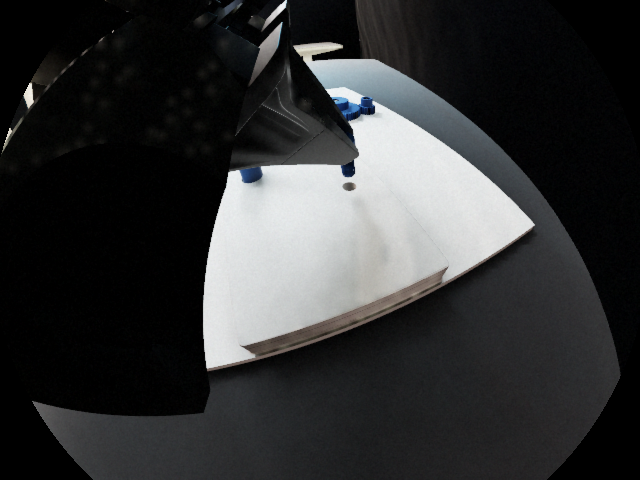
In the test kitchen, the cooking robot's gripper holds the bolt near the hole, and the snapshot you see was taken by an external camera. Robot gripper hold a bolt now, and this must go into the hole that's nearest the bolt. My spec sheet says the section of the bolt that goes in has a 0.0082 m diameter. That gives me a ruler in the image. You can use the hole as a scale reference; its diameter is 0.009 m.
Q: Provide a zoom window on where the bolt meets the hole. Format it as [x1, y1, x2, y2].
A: [300, 110, 400, 210]
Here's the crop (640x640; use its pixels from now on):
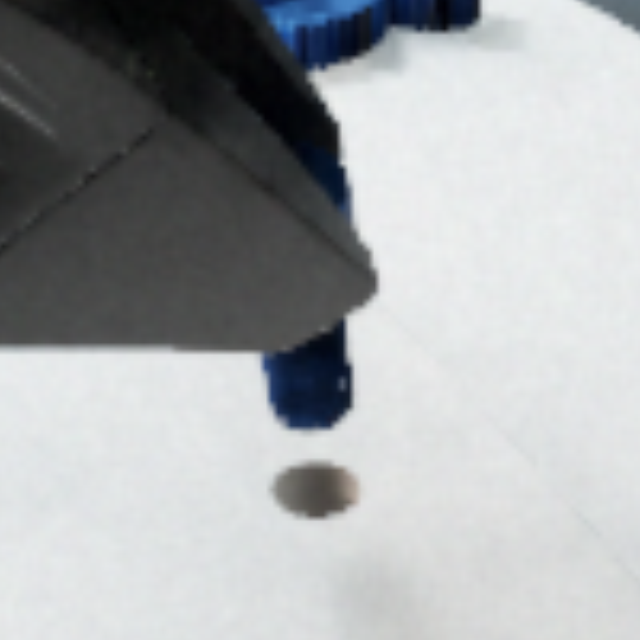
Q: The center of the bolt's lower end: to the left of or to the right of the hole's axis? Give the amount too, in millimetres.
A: 0.4 mm left
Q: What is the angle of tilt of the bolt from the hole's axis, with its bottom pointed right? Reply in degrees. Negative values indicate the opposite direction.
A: 6
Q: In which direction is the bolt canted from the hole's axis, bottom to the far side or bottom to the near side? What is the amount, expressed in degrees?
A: 18° to the far side
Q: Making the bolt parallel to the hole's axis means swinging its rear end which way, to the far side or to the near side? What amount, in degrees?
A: 18° to the far side
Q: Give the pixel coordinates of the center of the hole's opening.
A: [316, 488]
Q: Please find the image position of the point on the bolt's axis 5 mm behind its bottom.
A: [306, 366]
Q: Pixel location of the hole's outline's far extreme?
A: [316, 461]
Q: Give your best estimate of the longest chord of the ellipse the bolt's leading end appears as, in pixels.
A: 86
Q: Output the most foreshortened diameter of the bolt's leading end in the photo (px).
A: 67
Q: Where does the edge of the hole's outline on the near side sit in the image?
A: [317, 516]
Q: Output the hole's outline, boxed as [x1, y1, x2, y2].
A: [271, 462, 361, 516]
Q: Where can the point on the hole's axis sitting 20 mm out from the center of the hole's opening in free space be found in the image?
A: [315, 318]
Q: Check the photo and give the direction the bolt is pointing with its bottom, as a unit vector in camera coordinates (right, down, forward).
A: [0.22, 0.35, 0.91]
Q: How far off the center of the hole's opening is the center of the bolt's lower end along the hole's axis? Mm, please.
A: 11.0 mm
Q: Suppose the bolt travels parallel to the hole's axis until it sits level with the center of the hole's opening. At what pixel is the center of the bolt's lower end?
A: [313, 489]
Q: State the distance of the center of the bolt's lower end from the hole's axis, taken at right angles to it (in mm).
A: 0.4
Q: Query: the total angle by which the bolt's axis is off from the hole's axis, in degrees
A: 19
